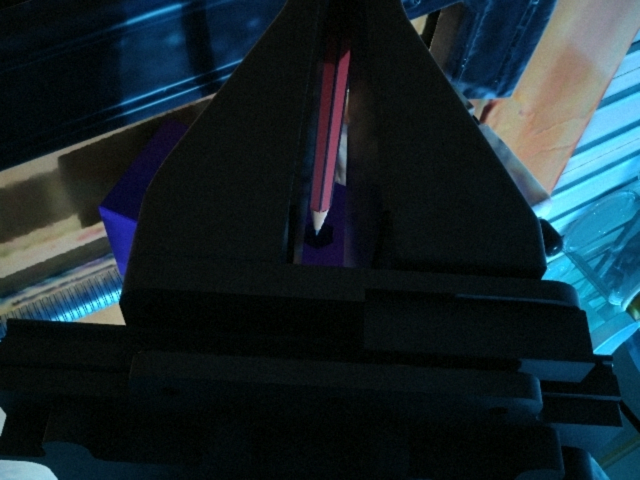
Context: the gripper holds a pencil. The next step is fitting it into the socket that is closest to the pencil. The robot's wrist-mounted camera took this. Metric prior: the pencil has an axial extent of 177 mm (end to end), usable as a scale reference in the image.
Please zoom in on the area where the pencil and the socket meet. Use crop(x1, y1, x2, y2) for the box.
crop(260, 160, 390, 290)
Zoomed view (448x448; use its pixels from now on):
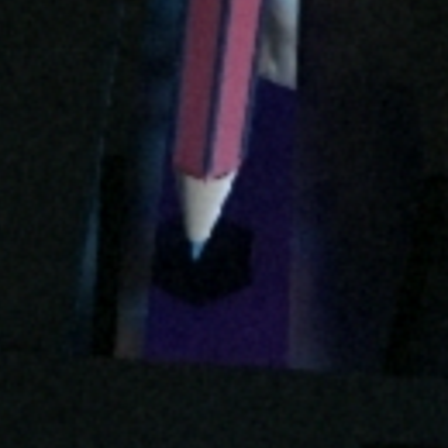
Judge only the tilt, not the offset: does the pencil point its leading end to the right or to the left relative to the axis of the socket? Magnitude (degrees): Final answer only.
Left, 1°
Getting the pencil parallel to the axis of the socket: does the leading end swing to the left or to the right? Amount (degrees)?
Right, 1°
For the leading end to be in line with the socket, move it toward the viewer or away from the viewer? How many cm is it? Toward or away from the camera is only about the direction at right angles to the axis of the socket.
Away, 0.1 cm
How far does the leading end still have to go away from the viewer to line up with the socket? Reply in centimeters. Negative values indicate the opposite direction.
+0.1
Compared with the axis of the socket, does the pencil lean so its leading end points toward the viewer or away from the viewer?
Away
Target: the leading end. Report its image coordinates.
[194, 257]
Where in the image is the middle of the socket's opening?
[199, 256]
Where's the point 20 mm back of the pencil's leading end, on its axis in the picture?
[206, 149]
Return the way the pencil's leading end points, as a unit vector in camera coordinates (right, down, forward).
[-0.06, 0.45, 0.89]
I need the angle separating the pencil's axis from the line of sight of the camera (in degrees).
28°
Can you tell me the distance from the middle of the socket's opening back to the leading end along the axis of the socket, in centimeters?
0.1 cm
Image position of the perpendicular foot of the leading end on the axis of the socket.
[199, 250]
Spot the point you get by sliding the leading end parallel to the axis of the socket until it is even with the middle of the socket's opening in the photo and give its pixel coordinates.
[194, 262]
